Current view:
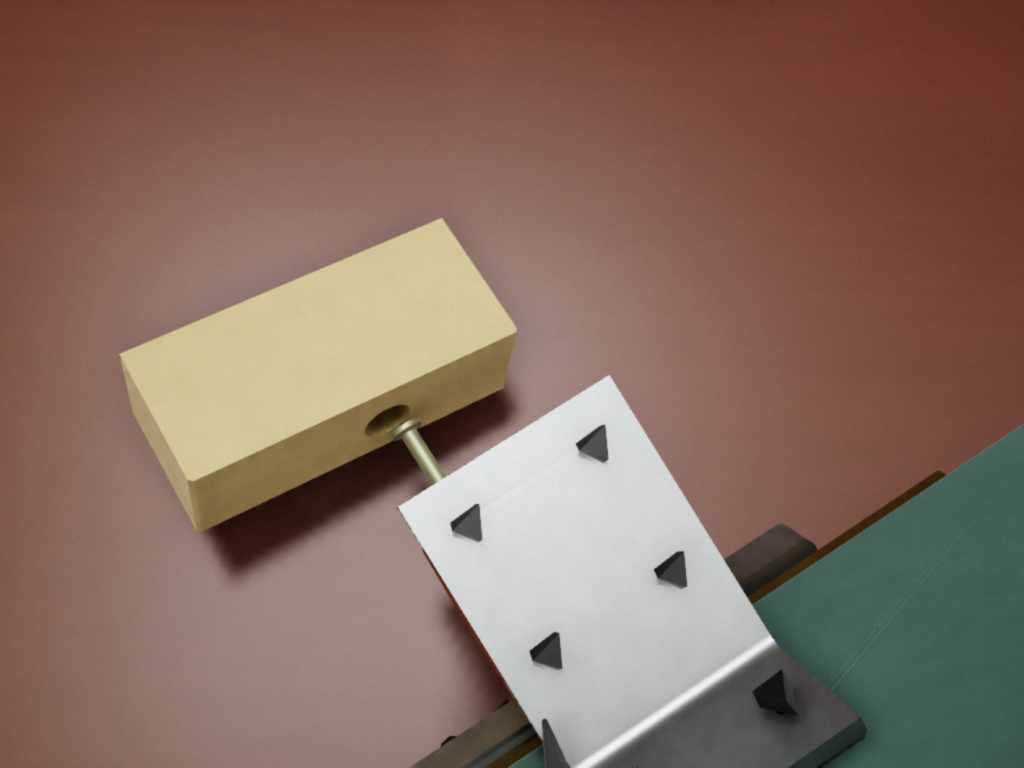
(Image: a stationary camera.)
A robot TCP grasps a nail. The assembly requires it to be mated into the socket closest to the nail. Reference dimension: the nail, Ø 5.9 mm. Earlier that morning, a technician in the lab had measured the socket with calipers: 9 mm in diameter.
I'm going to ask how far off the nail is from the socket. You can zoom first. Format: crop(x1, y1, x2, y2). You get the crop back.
crop(360, 380, 470, 490)
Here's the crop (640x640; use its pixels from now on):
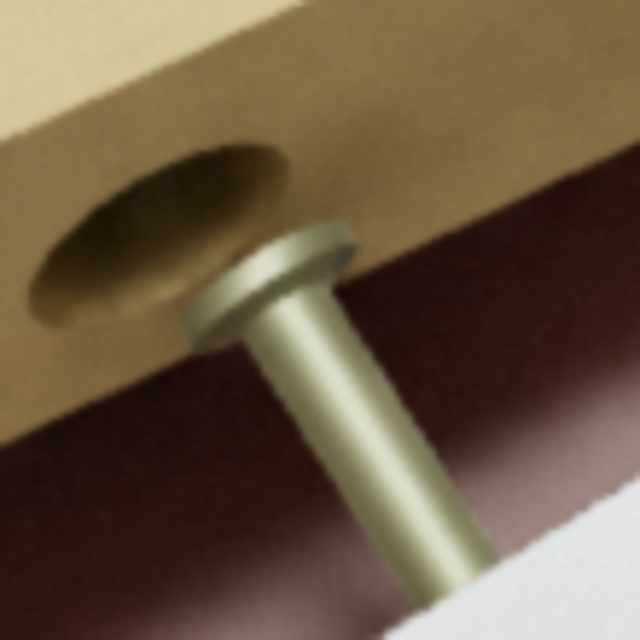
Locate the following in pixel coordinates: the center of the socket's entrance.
(159, 236)
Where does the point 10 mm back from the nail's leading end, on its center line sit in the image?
(435, 547)
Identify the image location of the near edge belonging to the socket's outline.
(127, 185)
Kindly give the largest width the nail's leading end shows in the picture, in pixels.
197
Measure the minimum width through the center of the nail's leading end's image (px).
39
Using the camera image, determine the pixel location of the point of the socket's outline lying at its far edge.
(190, 286)
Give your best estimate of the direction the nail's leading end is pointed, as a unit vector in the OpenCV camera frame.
[-0.54, -0.82, 0.18]
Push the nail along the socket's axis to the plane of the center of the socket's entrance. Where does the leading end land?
(228, 223)
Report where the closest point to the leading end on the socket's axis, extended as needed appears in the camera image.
(191, 288)
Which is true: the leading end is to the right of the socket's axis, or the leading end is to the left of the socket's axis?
right
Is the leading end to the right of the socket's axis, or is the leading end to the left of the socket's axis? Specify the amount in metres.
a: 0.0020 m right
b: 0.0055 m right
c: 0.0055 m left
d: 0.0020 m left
a
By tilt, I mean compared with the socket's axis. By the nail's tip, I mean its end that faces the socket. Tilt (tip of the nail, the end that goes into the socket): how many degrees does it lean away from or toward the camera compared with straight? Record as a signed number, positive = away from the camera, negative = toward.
-11.1°
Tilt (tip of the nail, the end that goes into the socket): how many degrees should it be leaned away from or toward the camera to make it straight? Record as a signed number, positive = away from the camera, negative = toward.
11.1°
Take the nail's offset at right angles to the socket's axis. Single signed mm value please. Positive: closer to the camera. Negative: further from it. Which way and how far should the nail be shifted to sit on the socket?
1.9
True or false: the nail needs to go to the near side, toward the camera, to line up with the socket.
True
